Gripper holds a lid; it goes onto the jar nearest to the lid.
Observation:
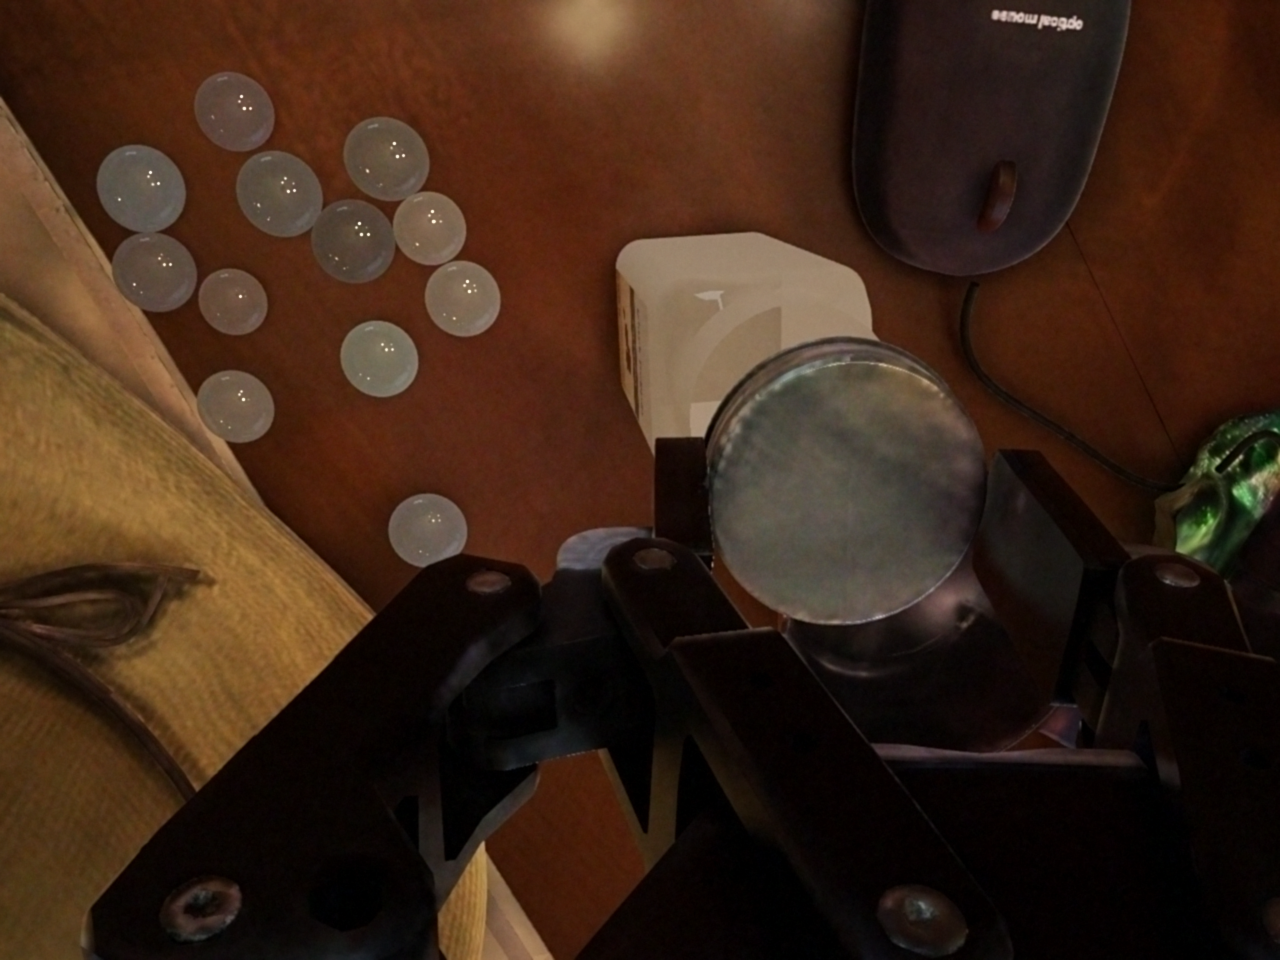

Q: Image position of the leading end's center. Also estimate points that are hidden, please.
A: [833, 473]
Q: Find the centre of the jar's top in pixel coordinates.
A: [795, 412]
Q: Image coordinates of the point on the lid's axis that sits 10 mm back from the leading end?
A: [845, 494]
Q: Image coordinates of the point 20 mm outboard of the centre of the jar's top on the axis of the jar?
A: [828, 445]
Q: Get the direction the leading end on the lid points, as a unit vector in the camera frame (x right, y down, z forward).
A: [-0.01, -0.32, 0.95]
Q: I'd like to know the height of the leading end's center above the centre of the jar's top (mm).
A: 20 mm
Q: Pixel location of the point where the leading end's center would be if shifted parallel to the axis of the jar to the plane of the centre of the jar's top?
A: [800, 437]
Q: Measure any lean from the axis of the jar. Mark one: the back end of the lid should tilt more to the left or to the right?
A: right
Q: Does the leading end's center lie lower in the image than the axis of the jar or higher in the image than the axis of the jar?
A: Lower
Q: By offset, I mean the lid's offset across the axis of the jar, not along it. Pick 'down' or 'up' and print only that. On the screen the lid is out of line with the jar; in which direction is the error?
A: down
